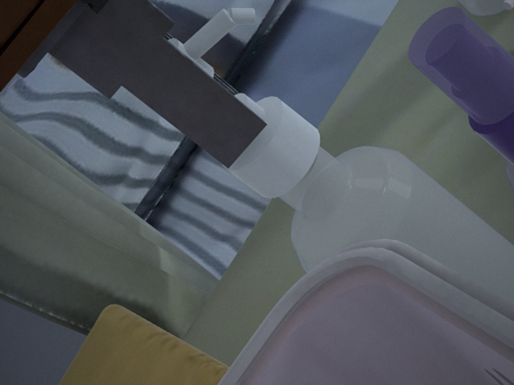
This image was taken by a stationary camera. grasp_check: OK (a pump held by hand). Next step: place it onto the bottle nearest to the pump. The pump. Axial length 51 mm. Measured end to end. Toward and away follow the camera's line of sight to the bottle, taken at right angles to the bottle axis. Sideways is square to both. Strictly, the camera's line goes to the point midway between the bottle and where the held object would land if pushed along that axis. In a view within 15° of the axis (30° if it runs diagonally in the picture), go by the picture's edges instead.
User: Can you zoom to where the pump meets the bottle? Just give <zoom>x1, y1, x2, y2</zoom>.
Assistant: <zoom>230, 100, 400, 270</zoom>
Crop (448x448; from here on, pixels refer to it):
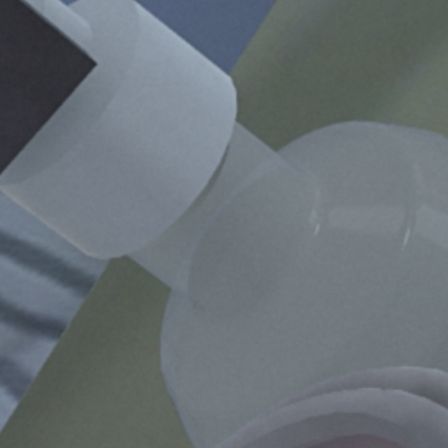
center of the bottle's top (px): (249, 241)
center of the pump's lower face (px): (156, 164)
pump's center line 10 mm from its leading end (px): (93, 112)
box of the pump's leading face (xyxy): [72, 70, 242, 260]
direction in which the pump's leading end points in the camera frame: [0.68, 0.55, 0.48]
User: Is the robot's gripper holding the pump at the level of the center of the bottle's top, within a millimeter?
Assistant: no
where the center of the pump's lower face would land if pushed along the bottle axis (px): (252, 237)
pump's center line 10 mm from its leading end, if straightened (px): (92, 115)
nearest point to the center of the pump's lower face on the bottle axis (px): (153, 167)
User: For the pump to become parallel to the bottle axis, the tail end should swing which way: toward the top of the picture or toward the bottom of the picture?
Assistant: down
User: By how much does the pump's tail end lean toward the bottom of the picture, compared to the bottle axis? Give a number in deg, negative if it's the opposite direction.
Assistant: -2
